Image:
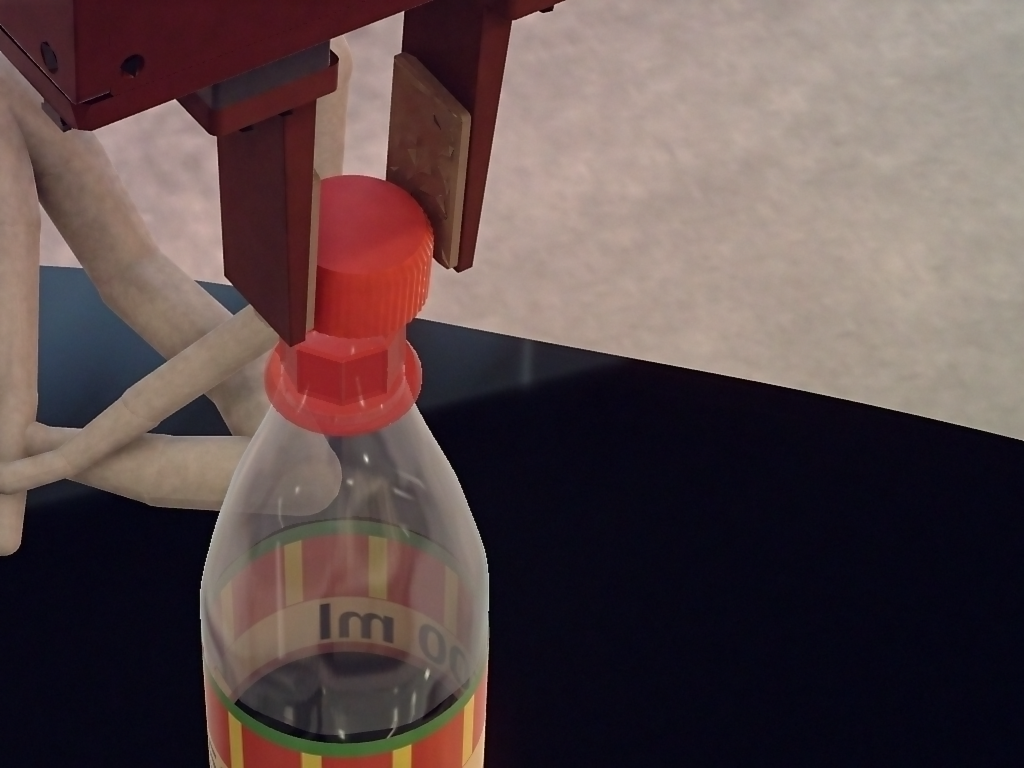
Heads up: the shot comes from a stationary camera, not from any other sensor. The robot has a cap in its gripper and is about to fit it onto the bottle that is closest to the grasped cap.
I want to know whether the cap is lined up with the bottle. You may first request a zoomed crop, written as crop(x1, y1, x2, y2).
crop(220, 180, 510, 470)
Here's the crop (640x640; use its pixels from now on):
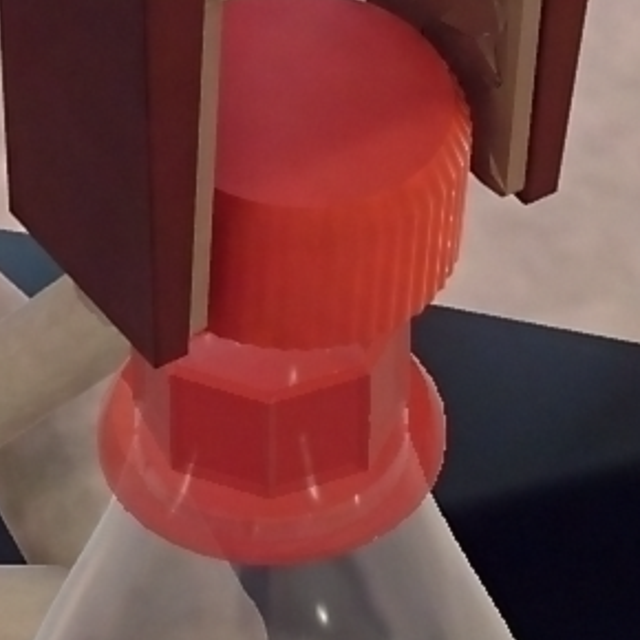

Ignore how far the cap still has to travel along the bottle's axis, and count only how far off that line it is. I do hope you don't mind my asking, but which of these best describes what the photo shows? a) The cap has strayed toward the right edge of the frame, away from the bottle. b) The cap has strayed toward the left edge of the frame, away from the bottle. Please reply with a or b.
a

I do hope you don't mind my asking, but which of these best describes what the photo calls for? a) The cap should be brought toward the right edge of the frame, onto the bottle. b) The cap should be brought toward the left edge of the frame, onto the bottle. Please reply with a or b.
b

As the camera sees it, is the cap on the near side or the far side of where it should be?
the near side

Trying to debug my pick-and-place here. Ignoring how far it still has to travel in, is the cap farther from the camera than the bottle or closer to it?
Closer

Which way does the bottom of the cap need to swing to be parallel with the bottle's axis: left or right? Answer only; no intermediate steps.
right

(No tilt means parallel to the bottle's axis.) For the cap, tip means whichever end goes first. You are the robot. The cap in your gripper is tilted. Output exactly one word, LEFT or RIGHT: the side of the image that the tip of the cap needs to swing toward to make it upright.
RIGHT

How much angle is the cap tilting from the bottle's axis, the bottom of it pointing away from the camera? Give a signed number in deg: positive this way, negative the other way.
1

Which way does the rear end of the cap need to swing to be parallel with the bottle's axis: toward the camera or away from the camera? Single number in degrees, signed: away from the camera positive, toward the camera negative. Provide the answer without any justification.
1
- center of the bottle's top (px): (270, 303)
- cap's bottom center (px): (290, 226)
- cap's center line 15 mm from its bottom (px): (298, 104)
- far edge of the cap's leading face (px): (289, 105)
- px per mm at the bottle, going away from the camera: 7.8
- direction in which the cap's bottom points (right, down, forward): [-0.08, 0.68, 0.73]
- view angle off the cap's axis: 45°
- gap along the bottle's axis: 12 mm
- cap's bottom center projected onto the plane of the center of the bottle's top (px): (291, 322)
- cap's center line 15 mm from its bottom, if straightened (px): (289, 101)
